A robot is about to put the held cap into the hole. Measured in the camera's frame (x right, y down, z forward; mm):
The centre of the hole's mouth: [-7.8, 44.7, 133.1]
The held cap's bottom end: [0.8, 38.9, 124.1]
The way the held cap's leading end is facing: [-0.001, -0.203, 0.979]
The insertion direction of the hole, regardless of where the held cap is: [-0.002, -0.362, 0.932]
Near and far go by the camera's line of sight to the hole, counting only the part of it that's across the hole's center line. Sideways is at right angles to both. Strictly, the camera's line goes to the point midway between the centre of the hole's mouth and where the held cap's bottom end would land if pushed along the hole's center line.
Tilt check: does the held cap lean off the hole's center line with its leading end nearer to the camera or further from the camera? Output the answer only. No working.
further
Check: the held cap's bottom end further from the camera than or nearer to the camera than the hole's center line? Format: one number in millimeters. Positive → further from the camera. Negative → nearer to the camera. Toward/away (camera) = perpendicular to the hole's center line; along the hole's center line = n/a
-9
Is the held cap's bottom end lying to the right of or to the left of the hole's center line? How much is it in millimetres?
8 mm right
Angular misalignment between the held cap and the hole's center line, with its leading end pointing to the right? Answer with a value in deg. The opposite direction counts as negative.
0.4
